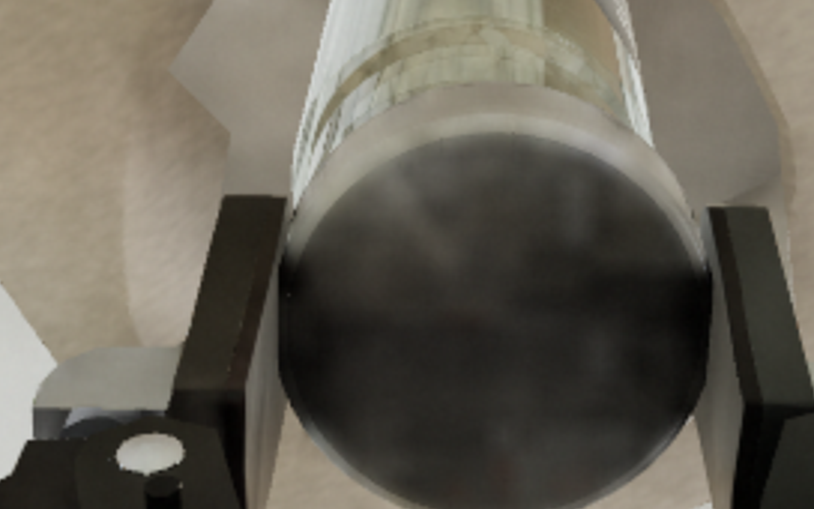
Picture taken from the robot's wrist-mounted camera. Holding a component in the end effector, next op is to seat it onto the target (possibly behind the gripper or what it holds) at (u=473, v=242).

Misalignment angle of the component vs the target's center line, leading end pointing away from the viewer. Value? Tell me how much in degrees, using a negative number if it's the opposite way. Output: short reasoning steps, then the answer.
If it were straight, the component would be seen about 29° from end-on
It's seen about 22° from end-on
Its tail end leans 29 - 22 = 7° toward the viewer, so its leading end points away from the viewer
Final answer: 7

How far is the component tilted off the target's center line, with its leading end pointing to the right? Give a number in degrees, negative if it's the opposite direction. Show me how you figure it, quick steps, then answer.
Leading end at (493, 283)
10 mm back along its center line: (494, 320)
If it were straight, that would be at (493, 332)
The difference has a component of 1.0 px to the right
At about 9.93 px/mm, that's 1.0 / 9.93 = 0.1 mm
Its tail end leans asin(0.1 / 10) = 1° that way, so its leading end points to the left
Final answer: -1
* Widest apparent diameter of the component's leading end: 422 px
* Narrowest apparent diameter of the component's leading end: 391 px
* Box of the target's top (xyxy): [300, 81, 649, 390]
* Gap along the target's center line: 10.2 mm
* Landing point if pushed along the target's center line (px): (493, 238)
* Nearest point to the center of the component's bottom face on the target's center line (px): (472, 286)
